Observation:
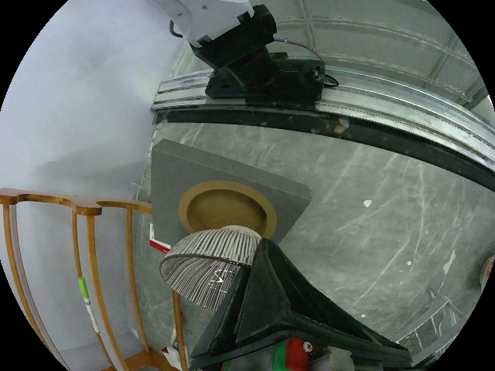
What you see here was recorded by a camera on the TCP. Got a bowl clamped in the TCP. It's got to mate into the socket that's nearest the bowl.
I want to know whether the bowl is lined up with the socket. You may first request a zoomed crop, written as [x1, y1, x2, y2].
[170, 130, 370, 330]
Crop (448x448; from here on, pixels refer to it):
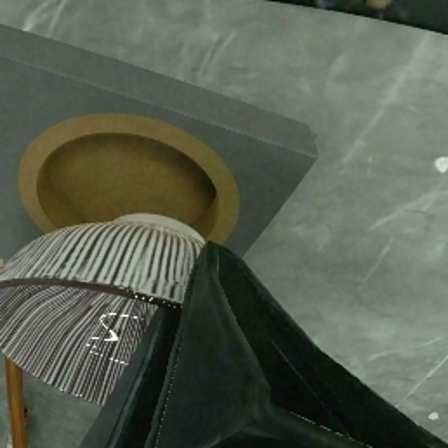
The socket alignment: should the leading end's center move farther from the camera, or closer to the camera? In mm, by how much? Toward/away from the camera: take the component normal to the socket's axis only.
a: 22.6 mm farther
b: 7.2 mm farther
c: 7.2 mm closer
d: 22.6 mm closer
d
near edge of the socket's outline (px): [134, 134]
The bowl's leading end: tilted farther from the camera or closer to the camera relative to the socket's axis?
farther
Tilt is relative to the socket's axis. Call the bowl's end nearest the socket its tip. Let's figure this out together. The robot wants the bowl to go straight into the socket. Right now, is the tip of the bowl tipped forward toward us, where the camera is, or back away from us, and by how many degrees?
Back away from us, 2 degrees.
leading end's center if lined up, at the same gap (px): [124, 212]
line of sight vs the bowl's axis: 52°
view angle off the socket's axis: 48°
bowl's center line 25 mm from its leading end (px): [143, 297]
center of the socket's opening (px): [125, 207]
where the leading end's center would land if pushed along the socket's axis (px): [155, 246]
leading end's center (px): [155, 251]
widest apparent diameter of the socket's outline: 185 px
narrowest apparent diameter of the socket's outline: 125 px
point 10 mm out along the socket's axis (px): [121, 226]
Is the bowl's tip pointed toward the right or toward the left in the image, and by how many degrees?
Toward the right, 6°
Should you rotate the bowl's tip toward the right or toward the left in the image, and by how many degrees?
Toward the left, 6°
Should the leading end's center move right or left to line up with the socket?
left
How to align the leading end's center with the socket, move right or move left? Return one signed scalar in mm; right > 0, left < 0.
-15.3
